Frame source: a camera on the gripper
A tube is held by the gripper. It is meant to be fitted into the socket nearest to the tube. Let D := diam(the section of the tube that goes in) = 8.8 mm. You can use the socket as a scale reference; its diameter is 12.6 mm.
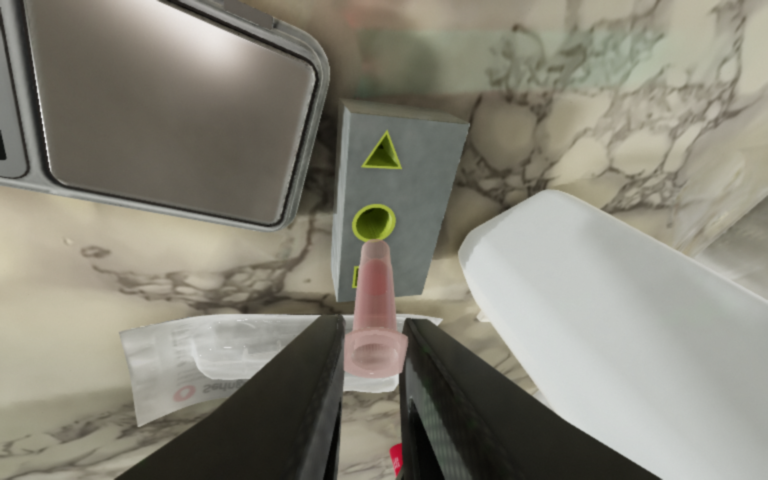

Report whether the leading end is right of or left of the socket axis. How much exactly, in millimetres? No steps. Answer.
left, 2.7 mm
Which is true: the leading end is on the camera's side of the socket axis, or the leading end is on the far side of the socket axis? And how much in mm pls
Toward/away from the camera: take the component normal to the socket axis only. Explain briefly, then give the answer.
Leading end at (375,250), socket at (374,223)
Gap along the axis ≈ 19.9 mm
Pushed straight in, it lands at (361,215)
Its miss has a component of 12.8 px towards the camera
Scale that way ≈ 2.5 px/mm
Offset = 12.8 / 2.5 = 5.1 mm
Final answer: camera's side, 5.1 mm
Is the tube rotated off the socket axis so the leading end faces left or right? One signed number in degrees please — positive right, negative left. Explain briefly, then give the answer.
Leading end at (375,250)
30 mm back along its center line: (374,345)
If it were straight, that would be at (411,339)
The difference has a component of 35.7 px left
At about 5.16 px/mm, that's 35.7 / 5.16 = 6.9 mm
Its back end leans asin(6.9 / 30) = 13° that way, so its leading end points right
Final answer: +13
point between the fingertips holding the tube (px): (373,343)
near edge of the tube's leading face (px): (371,239)
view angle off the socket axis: 34 degrees
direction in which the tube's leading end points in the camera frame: [-0.02, -0.58, 0.81]
